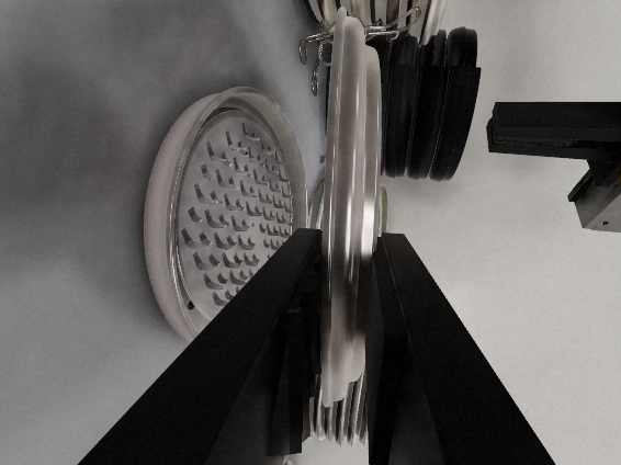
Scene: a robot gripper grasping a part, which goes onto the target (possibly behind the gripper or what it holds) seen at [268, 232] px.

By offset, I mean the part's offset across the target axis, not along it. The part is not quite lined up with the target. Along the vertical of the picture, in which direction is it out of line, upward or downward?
Upward
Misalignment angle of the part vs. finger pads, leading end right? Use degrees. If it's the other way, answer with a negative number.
-88
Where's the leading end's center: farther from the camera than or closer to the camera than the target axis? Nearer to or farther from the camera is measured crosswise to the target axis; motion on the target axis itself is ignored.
closer
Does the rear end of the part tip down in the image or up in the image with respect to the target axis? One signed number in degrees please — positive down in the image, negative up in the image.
-3
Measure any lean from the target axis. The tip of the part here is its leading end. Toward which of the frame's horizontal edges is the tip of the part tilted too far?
Toward the bottom edge
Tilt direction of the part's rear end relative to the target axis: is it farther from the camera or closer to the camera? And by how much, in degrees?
11 degrees farther
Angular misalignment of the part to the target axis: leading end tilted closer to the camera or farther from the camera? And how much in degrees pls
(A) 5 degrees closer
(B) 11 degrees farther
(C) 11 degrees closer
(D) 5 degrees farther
C
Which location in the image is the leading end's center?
[334, 226]
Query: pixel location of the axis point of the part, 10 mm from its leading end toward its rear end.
[355, 227]
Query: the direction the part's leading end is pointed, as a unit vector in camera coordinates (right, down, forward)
[-1.00, -0.04, -0.03]
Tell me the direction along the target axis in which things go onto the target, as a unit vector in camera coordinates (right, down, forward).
[-0.98, -0.12, 0.14]
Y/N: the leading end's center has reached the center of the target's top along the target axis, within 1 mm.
no
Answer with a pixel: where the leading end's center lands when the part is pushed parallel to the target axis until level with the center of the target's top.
[246, 217]
